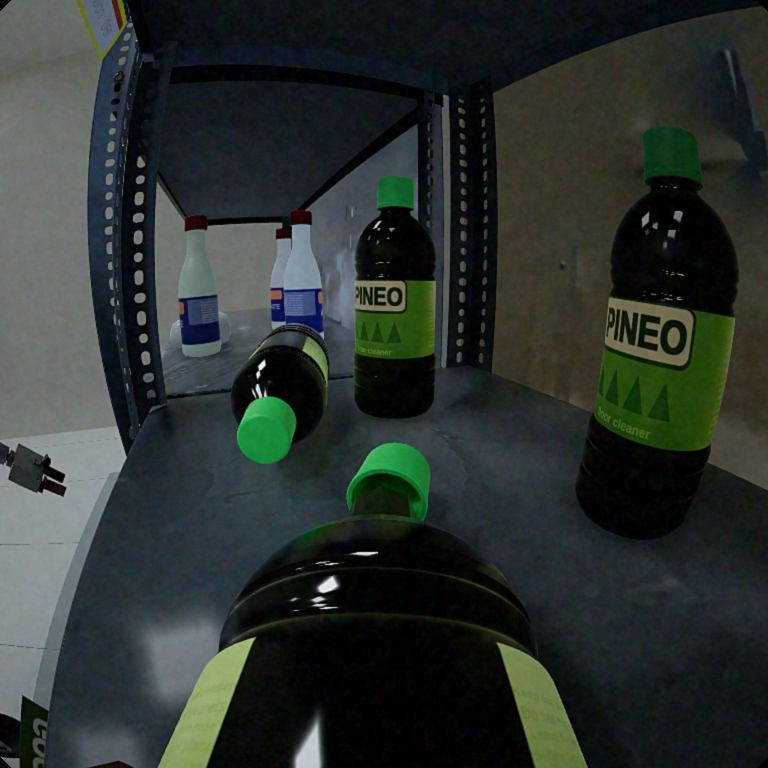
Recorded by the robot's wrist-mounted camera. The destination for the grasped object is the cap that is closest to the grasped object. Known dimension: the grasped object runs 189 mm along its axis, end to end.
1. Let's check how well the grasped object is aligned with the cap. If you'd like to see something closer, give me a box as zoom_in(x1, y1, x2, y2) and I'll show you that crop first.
zoom_in(150, 430, 480, 760)
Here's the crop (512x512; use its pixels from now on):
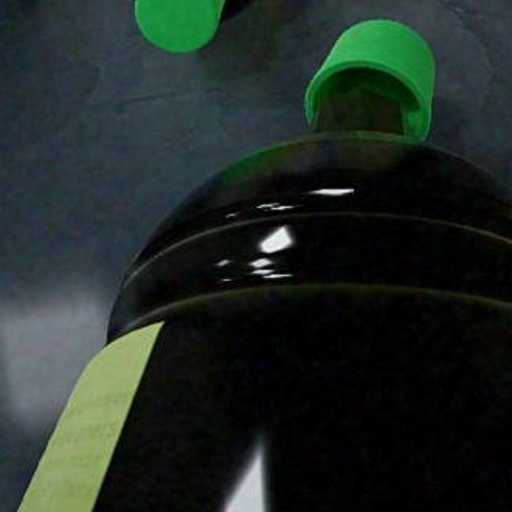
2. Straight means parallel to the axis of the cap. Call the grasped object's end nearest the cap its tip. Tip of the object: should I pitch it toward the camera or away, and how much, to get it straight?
Toward, 7°
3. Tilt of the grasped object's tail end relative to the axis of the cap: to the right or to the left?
right
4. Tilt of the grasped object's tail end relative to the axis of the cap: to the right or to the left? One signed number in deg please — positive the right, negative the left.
9
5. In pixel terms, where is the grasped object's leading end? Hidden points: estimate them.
(360, 134)
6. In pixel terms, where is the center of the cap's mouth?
(366, 114)
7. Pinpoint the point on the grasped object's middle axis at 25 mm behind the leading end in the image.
(358, 202)
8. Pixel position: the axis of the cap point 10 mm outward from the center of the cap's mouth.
(357, 139)
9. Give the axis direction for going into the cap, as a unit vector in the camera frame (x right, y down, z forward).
[0.20, -0.27, 0.94]
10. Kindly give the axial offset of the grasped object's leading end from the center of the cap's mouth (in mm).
6.2
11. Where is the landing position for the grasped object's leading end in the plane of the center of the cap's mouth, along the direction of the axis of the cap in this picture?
(365, 120)
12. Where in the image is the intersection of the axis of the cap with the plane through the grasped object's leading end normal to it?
(360, 129)
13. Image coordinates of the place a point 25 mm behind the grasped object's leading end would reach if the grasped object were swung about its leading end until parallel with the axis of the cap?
(334, 207)
